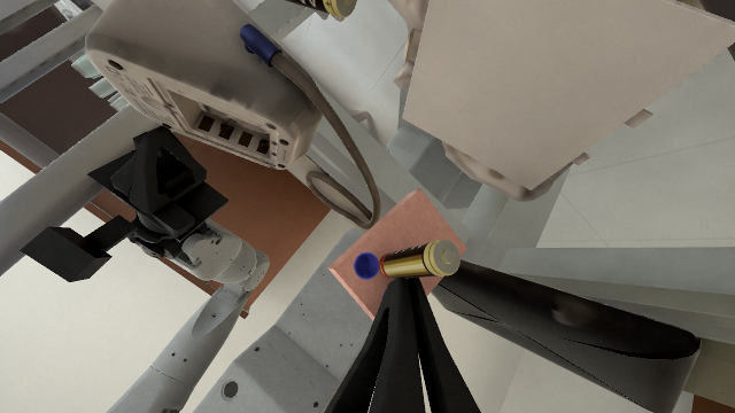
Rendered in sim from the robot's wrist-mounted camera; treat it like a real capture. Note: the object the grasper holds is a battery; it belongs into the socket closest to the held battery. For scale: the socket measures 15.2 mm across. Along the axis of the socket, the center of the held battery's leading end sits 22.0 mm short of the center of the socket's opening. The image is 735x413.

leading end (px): [389, 265]
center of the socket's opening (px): [366, 265]
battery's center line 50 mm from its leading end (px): [449, 256]
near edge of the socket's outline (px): [355, 264]
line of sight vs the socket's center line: 19.7 degrees
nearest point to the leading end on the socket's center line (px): [380, 267]
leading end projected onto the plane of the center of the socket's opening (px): [375, 264]

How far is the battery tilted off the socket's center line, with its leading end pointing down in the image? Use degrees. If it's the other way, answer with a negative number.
6.9

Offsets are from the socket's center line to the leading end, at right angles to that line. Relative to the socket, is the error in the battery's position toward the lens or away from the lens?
Away from the lens

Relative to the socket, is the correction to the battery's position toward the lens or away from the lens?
Toward the lens

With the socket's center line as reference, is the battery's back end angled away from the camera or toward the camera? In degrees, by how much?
away, 2.4 degrees
